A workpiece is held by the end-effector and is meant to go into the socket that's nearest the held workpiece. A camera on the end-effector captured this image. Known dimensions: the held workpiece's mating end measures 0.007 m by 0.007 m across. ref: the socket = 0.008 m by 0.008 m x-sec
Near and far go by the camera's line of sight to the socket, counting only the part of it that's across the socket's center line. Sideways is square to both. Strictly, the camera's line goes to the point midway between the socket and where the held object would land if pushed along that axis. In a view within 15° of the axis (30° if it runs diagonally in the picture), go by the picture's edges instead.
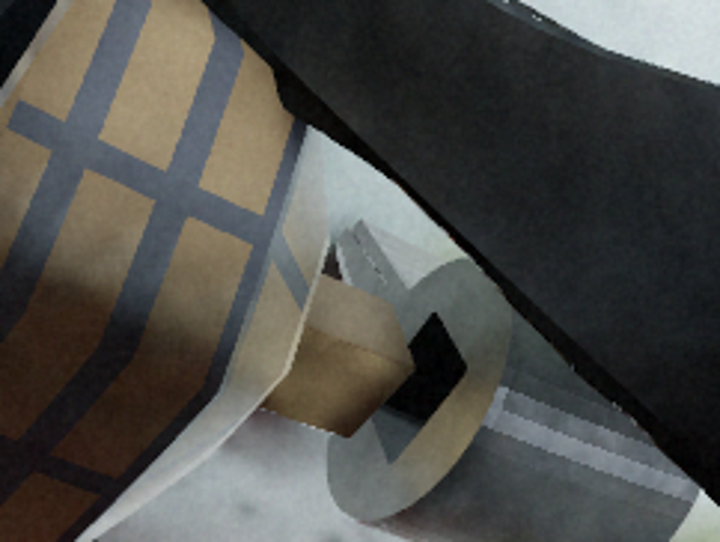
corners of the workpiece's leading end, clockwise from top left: [393, 300], [419, 368], [349, 442], [330, 372]
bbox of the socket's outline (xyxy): [364, 309, 469, 467]
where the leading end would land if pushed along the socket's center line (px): [397, 381]
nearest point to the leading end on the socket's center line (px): [388, 375]
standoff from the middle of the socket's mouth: 2.0 mm
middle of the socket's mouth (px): [413, 386]
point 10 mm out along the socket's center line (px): [282, 327]

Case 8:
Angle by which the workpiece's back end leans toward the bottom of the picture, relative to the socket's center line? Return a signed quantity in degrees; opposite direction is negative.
3.3

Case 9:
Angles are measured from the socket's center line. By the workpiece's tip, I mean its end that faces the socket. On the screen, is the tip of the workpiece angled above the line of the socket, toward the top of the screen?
Yes

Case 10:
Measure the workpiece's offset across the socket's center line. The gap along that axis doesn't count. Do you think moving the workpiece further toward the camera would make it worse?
No
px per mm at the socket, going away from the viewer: 7.5

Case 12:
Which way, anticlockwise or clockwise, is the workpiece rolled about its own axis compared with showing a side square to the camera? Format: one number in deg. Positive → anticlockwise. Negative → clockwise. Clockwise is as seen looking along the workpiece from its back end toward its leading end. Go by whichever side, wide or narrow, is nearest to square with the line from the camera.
-32.3
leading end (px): [372, 370]

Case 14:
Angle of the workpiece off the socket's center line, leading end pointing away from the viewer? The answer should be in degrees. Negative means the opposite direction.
6.0
